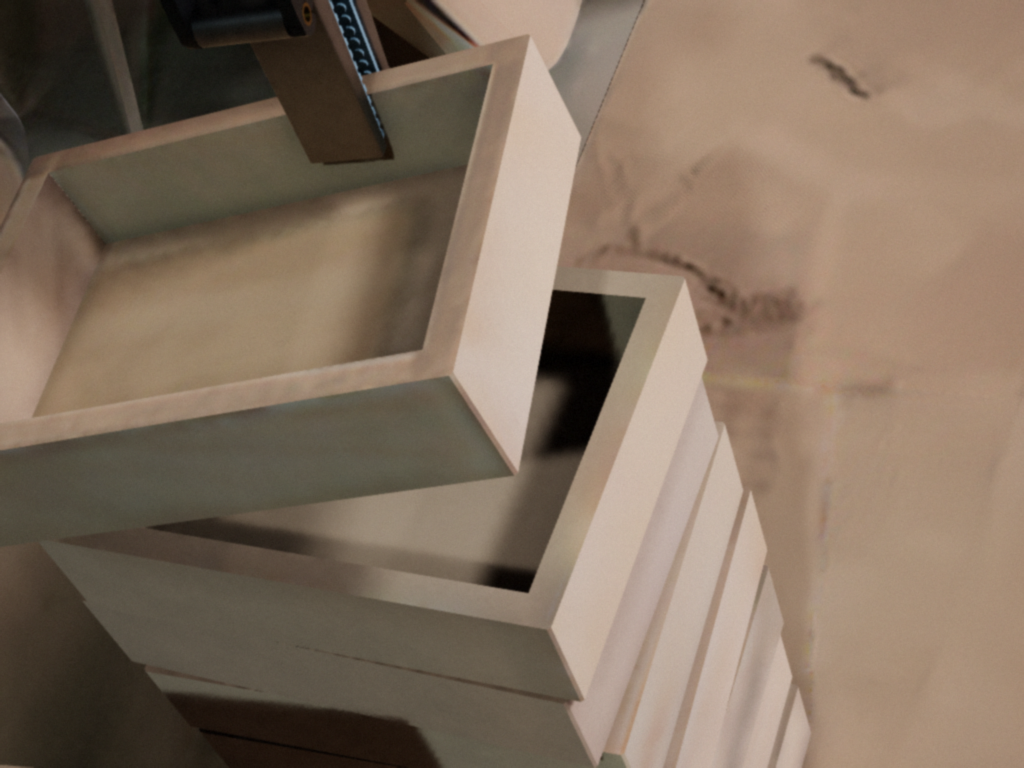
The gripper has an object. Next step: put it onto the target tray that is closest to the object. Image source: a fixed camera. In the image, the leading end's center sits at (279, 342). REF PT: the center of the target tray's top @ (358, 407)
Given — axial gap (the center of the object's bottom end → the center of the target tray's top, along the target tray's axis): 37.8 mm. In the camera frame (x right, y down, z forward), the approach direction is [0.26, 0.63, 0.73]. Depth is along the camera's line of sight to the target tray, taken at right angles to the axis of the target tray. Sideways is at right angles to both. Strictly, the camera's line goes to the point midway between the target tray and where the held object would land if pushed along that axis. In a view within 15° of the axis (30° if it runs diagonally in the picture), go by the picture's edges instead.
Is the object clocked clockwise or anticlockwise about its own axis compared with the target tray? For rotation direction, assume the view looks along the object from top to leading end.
anticlockwise

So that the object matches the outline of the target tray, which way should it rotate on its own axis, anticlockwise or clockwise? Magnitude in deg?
clockwise, 12°

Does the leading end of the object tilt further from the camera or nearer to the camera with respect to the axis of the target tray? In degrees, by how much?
nearer, 5°

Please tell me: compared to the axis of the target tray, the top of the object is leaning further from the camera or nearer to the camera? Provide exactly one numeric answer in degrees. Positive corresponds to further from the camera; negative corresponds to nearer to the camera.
5

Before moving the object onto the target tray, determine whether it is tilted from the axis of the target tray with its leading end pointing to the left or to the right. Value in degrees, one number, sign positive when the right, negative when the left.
6

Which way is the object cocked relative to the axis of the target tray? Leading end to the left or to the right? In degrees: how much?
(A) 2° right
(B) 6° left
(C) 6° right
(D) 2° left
C

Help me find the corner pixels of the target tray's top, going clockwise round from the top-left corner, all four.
(212, 237), (687, 275), (550, 631), (31, 538)

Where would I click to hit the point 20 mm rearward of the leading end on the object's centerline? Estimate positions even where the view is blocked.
(245, 297)

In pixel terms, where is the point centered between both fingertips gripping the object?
(352, 123)

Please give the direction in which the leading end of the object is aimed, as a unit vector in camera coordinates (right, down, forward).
[0.39, 0.63, 0.67]

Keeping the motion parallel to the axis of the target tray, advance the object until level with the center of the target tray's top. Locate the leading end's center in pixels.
(323, 421)
